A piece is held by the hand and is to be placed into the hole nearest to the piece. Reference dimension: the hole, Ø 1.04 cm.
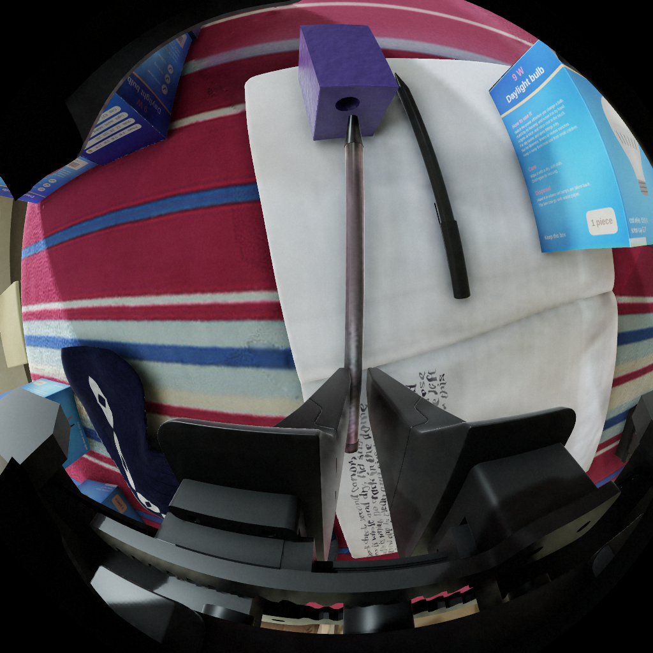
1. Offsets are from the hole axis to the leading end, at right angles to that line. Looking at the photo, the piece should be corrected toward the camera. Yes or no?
Yes
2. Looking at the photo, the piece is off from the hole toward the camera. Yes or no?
No
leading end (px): (352, 115)
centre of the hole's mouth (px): (347, 104)
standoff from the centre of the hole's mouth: 3 mm
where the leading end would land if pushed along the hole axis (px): (351, 110)
